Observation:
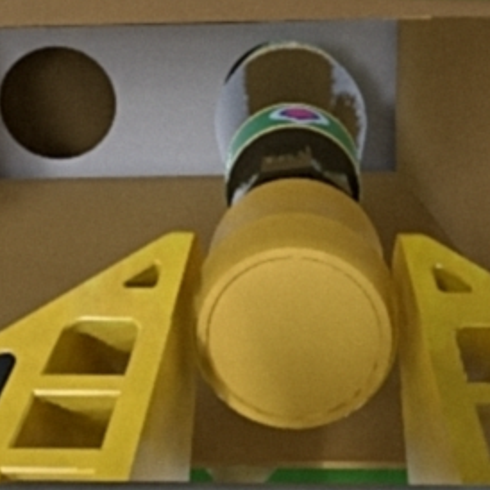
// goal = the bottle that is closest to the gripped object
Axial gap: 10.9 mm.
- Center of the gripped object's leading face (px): (295, 260)
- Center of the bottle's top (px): (294, 228)
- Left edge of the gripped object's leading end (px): (211, 262)
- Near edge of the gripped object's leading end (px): (292, 177)
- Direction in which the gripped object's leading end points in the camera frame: [0.03, -0.19, 0.98]
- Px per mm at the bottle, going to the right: 4.7
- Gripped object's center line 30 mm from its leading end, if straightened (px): (297, 326)
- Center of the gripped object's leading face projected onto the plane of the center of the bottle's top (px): (295, 242)
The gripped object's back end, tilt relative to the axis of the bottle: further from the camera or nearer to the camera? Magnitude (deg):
Further, 1°
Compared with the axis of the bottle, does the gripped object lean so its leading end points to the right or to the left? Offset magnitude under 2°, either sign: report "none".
none
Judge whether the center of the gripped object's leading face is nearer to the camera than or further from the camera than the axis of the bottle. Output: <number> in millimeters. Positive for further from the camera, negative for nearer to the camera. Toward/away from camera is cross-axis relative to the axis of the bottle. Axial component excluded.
3.1
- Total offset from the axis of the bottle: 3.1 mm
